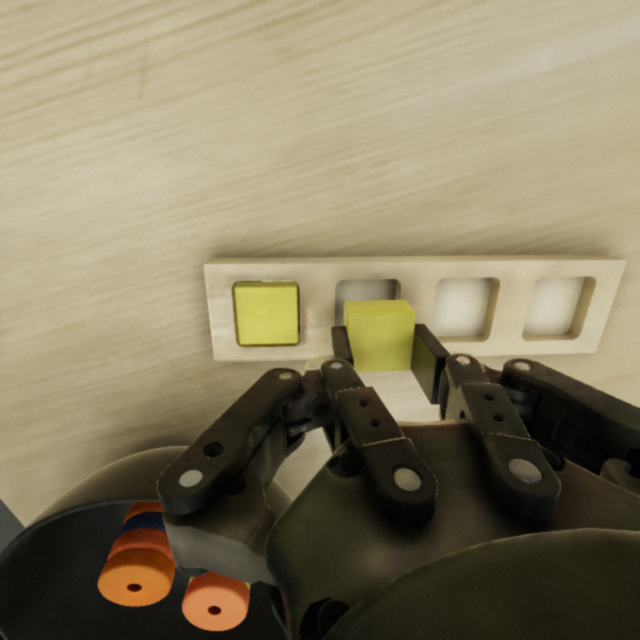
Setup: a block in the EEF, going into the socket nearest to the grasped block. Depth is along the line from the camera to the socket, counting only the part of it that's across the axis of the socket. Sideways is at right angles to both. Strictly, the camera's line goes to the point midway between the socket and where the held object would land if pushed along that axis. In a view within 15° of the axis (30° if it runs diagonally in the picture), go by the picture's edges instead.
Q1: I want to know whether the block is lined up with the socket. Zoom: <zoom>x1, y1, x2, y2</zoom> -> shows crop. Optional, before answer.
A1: <zoom>300, 250, 470, 420</zoom>
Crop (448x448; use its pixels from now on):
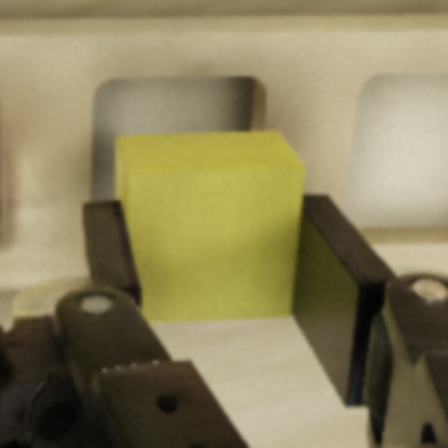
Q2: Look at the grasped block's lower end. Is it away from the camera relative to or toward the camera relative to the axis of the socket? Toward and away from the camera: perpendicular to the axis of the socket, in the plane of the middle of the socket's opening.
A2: away
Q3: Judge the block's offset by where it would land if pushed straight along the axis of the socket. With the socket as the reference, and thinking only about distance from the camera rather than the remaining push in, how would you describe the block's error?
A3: Further from the camera than the target
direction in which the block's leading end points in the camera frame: [-0.04, -0.40, 0.92]
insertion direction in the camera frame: [-0.06, -0.38, 0.92]
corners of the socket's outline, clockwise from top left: [93, 78], [268, 75], [253, 248], [89, 252]
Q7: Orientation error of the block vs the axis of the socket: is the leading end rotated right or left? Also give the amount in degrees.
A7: right, 2°
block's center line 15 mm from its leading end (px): [209, 241]
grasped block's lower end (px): [194, 206]
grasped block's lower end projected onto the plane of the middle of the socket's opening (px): [186, 190]
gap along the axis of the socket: 7.8 mm
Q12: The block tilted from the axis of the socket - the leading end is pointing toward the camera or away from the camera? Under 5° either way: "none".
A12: none
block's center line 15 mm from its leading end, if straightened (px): [211, 239]
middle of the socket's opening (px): [176, 166]
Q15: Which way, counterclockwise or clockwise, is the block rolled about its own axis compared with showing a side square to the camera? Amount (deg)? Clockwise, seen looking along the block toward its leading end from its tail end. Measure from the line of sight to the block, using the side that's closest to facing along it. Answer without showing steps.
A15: clockwise, 23°
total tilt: 2°
